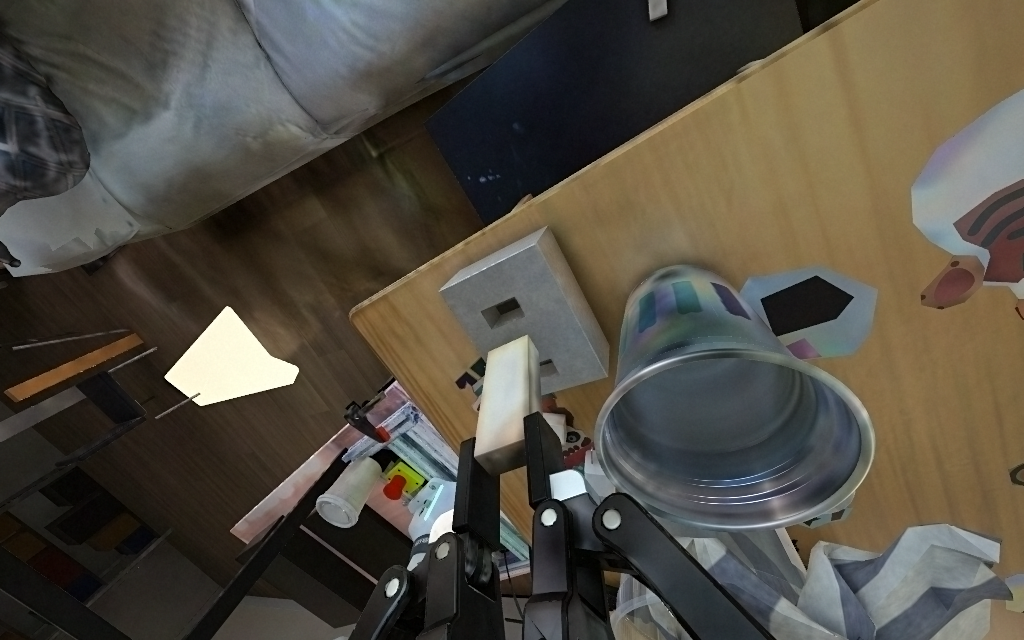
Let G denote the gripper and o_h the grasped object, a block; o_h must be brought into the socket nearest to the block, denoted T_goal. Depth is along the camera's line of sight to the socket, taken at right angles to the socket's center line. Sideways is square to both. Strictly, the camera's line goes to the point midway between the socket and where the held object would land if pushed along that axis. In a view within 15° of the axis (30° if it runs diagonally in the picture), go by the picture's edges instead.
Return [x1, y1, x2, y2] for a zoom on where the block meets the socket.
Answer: [410, 240, 640, 470]
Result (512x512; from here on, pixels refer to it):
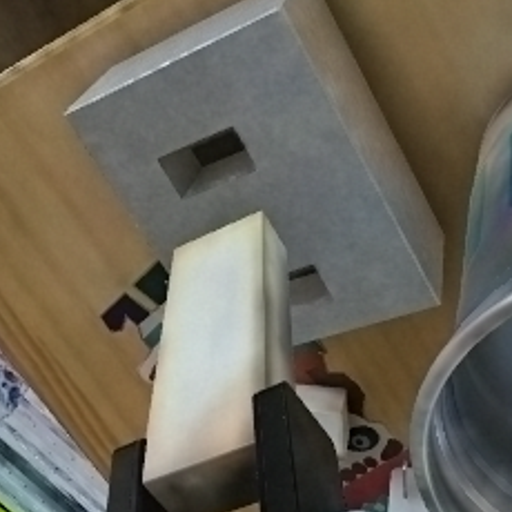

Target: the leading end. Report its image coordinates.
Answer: [230, 249]

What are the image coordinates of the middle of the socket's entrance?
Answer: [206, 164]

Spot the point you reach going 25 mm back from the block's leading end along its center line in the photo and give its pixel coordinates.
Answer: [227, 309]

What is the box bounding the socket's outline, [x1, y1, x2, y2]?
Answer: [156, 125, 258, 200]

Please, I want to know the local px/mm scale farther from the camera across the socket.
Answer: 2.9

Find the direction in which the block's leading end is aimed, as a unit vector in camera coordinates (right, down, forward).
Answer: [0.03, -0.49, 0.87]

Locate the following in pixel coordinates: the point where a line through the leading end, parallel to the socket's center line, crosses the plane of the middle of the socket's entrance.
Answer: [255, 193]

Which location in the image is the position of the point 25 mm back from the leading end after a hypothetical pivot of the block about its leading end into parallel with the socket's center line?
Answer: [203, 307]

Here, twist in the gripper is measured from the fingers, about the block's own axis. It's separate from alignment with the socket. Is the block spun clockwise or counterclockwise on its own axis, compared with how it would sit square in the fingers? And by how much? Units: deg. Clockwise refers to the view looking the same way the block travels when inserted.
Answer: 1° clockwise

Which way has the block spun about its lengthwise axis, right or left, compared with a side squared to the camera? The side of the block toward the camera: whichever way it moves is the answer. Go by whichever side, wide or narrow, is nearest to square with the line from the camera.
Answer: Left

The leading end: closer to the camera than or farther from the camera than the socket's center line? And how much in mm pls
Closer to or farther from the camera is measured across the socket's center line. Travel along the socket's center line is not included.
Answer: 1.1 mm farther

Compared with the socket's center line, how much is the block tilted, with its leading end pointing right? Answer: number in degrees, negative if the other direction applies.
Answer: -12

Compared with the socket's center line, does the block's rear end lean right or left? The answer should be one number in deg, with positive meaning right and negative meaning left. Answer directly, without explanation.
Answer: 12
